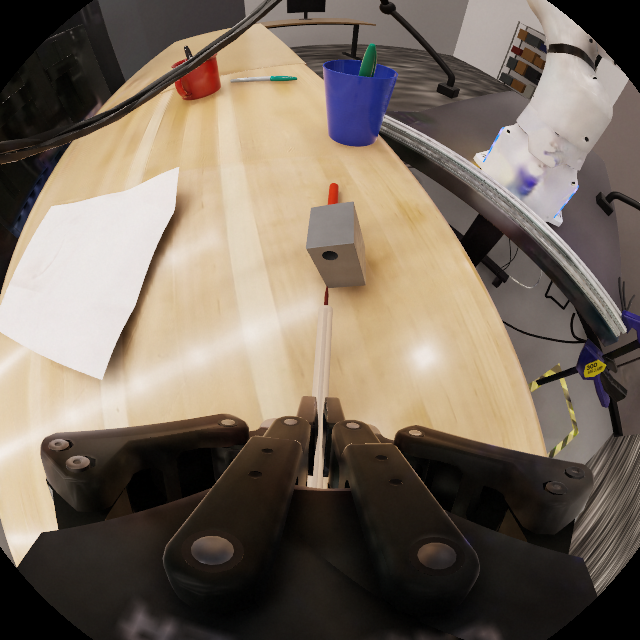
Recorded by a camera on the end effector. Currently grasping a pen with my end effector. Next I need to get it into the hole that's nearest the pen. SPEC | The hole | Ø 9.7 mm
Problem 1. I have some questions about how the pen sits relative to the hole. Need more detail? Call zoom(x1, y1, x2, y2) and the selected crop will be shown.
zoom(270, 240, 370, 340)
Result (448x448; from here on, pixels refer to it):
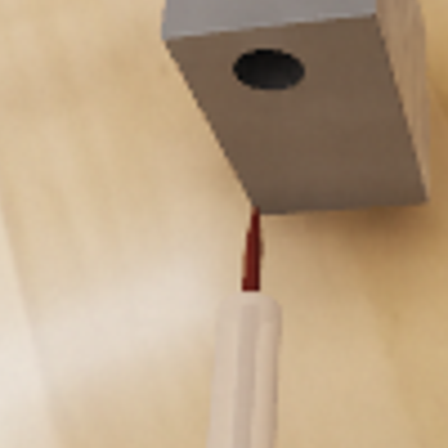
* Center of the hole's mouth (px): (268, 70)
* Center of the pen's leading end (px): (256, 207)
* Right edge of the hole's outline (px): (304, 72)
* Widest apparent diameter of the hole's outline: 71 px
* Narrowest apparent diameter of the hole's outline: 41 px
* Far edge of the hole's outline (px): (267, 90)
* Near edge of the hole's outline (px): (270, 49)
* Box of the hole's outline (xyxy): [233, 49, 304, 90]
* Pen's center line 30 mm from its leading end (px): (243, 408)
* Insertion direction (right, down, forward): [0.07, -0.92, 0.38]
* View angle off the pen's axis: 52.9°
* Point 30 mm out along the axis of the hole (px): (256, 267)
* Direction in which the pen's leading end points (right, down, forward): [0.06, -0.86, 0.50]
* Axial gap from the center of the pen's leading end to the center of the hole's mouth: 17.9 mm
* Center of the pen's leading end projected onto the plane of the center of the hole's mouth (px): (263, 97)
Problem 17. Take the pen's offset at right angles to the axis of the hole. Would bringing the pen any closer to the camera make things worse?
No
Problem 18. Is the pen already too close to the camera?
No
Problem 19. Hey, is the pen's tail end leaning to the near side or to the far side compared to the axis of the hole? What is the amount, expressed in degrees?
Near side, 7.7°
